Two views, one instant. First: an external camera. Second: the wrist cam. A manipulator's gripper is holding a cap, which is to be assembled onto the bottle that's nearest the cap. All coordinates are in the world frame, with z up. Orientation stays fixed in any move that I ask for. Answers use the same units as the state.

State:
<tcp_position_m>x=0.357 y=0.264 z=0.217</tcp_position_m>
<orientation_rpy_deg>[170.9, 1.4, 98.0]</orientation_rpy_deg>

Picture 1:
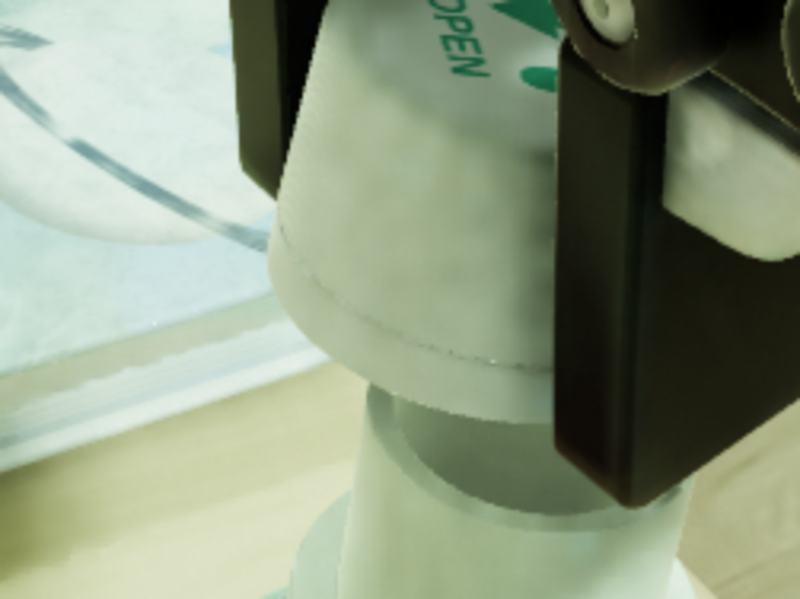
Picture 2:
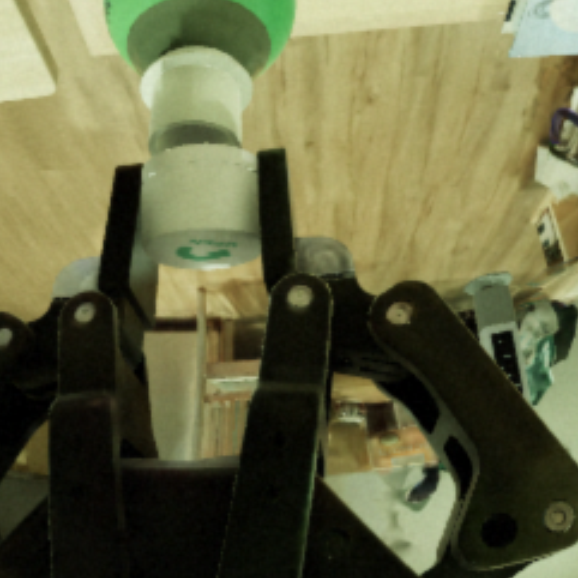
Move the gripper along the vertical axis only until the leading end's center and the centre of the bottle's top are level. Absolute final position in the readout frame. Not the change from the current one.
x=0.357 y=0.264 z=0.206

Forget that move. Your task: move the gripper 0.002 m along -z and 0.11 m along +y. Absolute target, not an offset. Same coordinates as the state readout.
x=0.357 y=0.374 z=0.215

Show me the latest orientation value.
[170.9, 1.4, 98.0]
